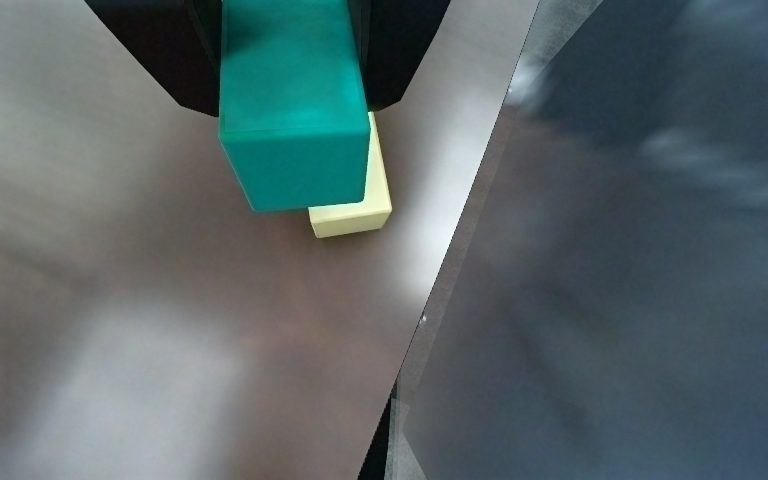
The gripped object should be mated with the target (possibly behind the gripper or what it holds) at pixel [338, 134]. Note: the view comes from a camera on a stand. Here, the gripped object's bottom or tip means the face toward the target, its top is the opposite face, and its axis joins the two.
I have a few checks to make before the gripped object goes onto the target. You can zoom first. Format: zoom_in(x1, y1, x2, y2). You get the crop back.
zoom_in(140, 0, 570, 430)
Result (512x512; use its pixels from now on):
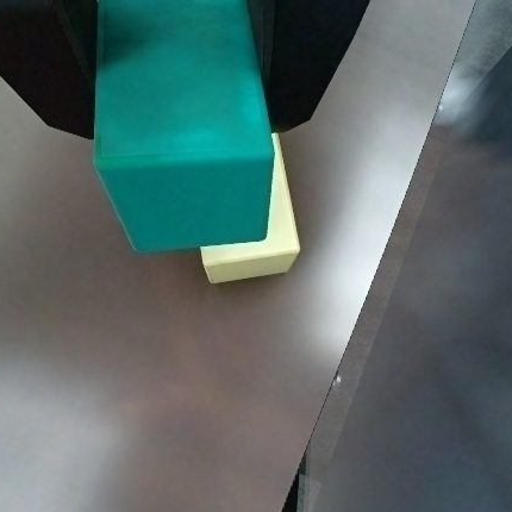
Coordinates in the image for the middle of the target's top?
(235, 160)
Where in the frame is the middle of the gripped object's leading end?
(192, 142)
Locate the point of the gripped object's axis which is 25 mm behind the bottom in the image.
(178, 50)
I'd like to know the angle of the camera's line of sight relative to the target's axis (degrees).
26.2°
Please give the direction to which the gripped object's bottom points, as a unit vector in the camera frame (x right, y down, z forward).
[-0.09, 0.42, 0.90]
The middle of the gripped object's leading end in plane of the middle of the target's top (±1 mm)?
no
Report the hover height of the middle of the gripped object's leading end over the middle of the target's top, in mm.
19.6 mm
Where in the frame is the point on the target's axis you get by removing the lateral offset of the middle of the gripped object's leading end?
(236, 124)
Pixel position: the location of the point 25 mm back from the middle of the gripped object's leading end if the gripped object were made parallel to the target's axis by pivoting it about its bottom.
(180, 77)
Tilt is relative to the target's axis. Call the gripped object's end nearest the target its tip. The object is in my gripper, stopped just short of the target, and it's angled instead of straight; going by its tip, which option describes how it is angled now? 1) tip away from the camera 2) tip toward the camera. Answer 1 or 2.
2
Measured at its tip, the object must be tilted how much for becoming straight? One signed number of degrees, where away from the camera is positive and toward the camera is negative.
+14.8°
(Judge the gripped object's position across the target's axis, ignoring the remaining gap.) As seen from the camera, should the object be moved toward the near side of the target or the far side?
far
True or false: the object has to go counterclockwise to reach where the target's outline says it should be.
True.
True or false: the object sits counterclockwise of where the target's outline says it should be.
False.
